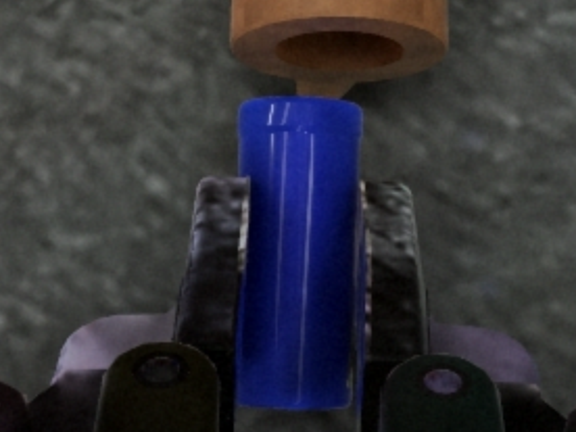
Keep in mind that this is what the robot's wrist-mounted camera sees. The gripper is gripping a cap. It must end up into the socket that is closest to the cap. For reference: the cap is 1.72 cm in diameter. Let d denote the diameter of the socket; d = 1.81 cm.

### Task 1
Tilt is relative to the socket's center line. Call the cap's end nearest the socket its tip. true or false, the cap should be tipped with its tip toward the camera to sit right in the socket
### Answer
false

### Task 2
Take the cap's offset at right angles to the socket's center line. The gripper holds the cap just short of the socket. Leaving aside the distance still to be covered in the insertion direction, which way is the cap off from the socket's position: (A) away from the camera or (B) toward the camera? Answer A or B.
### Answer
A

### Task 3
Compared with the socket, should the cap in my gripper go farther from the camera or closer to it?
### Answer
It should go closer to the camera.

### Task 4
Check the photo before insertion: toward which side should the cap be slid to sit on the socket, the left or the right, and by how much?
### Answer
The right, 5 mm
